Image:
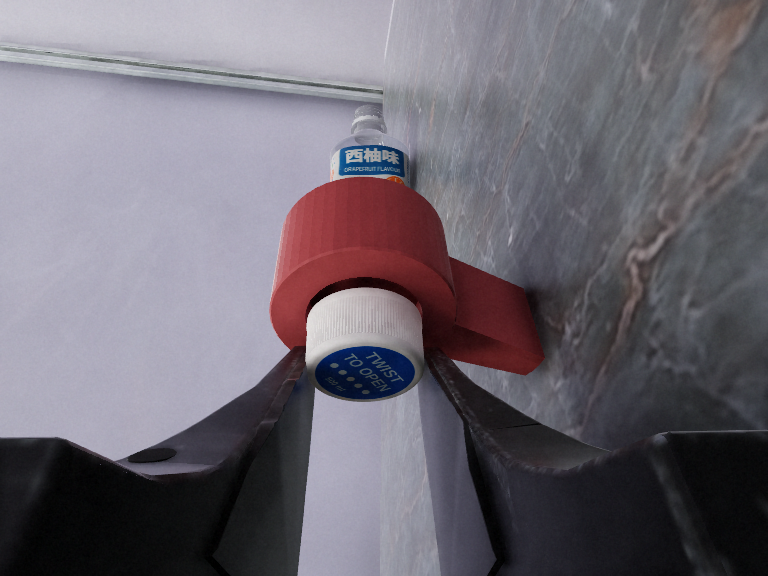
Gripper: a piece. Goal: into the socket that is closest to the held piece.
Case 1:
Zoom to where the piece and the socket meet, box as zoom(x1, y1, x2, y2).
zoom(260, 210, 510, 460)
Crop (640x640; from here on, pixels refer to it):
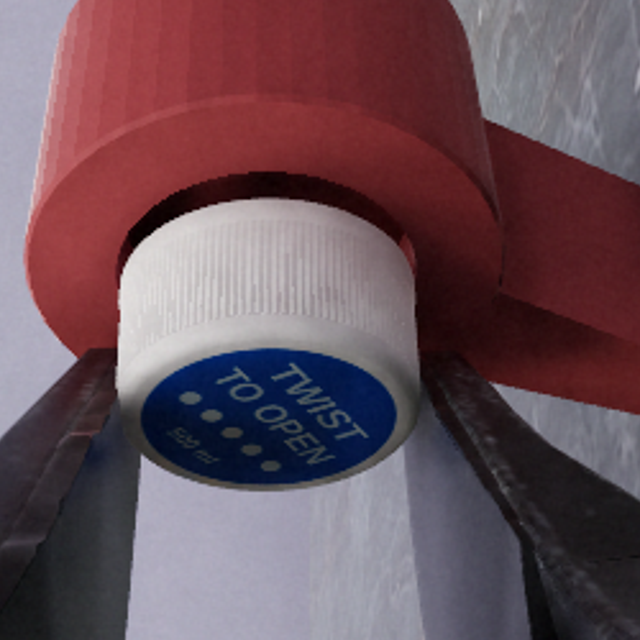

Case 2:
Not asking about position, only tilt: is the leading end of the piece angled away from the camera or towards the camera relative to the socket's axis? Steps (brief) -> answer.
Leading end at (267, 293)
10 mm back along its center line: (268, 373)
If it were straight, that would be at (268, 369)
The difference has a component of 4.1 px away from the camera
At about 6.14 px/mm, that's 4.1 / 6.14 = 0.7 mm
Its back end leans asin(0.7 / 10) = 4° that way, so its leading end points towards the camera
Final answer: Towards

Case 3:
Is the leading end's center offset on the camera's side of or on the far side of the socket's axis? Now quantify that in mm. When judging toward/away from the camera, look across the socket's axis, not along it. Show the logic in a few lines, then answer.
Leading end at (267, 293), socket at (266, 279)
Gap along the axis ≈ 2.0 mm
Pushed straight in, it lands at (267, 278)
Its miss has a component of 0.8 px towards the camera
Scale that way ≈ 6.24 px/mm
Offset = 0.8 / 6.24 = 0.1 mm
Final answer: 0.1 mm to the camera's side
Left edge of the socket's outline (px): (116, 281)
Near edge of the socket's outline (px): (265, 171)
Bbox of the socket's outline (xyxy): [116, 172, 416, 370]
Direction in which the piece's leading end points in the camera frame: [-0.03, -0.76, 0.65]
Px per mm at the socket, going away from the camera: 6.2
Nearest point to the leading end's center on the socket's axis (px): (266, 294)
